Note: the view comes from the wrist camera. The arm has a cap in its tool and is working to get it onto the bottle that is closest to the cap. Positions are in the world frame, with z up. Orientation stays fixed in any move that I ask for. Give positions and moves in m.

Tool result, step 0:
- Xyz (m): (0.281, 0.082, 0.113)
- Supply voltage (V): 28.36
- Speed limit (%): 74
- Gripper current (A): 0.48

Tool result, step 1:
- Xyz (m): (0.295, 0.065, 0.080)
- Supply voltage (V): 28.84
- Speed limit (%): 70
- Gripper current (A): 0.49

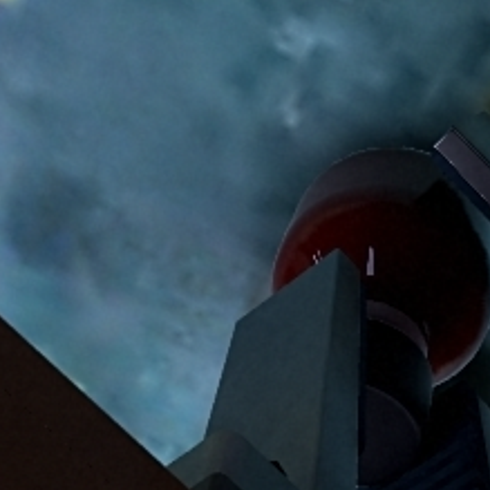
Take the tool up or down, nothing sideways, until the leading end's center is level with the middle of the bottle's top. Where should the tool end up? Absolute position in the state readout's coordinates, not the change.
(0.295, 0.065, 0.076)
